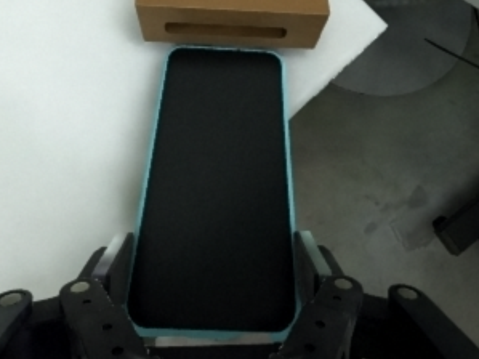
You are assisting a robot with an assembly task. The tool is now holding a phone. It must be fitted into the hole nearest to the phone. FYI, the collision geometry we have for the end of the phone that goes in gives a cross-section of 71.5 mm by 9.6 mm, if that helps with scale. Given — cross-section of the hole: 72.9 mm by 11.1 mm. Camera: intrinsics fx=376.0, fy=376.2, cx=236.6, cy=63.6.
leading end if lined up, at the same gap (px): (225, 40)
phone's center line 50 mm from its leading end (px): (221, 124)
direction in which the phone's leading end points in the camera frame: [0.02, -0.81, 0.59]

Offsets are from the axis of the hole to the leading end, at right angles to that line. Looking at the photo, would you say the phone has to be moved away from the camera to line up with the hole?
No

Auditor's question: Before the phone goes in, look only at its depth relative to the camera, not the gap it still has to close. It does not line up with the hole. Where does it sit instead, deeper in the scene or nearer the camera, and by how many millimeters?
Deeper in the scene, 10.7 mm
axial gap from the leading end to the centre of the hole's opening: 0.74 cm
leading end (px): (225, 50)

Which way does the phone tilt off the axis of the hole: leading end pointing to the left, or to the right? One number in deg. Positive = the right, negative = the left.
1
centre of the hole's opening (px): (226, 30)
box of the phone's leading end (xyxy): [176, 44, 274, 56]

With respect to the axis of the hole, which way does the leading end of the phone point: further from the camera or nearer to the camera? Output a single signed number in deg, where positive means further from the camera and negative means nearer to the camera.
5
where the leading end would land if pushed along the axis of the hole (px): (225, 40)
